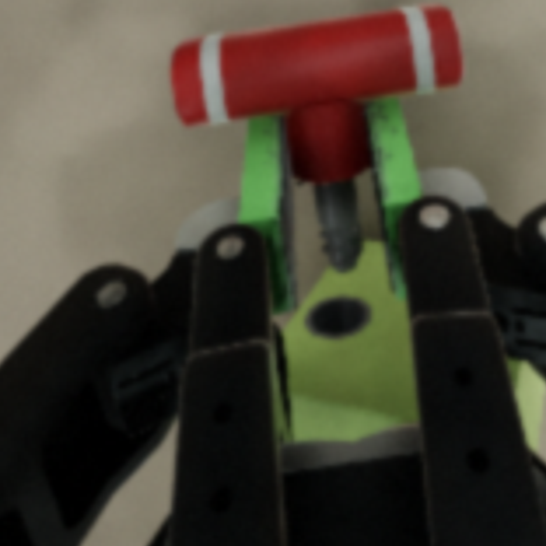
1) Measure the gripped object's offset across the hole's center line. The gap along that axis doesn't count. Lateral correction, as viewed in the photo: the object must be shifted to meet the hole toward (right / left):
Left
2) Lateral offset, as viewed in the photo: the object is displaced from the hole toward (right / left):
Right
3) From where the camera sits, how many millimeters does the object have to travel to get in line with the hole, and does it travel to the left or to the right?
3 mm, to the left
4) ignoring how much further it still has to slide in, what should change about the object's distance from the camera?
make it farther
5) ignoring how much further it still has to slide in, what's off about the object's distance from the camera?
it's too close
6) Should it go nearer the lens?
No
